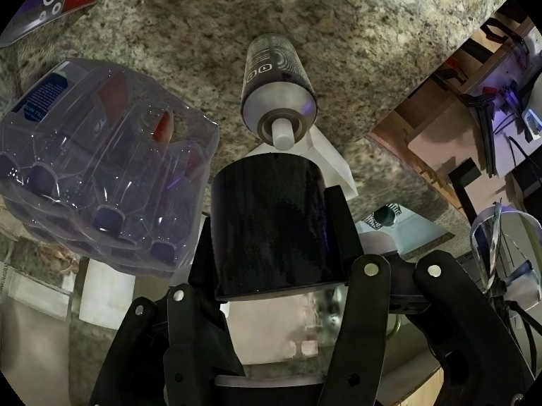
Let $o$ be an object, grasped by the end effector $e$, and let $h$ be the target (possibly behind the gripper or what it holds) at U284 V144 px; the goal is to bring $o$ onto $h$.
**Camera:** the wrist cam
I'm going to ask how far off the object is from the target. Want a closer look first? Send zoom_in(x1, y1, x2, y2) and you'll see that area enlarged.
zoom_in(160, 100, 370, 310)
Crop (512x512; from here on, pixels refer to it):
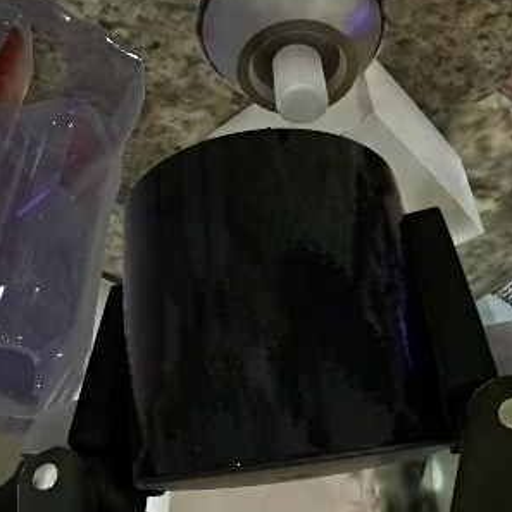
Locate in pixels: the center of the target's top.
(302, 108)
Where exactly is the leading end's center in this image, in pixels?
(261, 217)
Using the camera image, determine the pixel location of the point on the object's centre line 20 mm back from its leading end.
(275, 316)
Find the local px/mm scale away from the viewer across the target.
3.3
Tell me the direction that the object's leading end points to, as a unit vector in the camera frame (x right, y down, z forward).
[-0.12, -0.88, 0.45]
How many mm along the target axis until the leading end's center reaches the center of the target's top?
31 mm
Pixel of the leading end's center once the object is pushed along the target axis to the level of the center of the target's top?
(258, 109)
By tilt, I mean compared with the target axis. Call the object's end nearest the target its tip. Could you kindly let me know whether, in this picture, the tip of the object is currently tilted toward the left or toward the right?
The tip is tilted toward the left.
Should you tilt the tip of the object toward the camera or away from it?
away
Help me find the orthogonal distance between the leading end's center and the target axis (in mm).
10
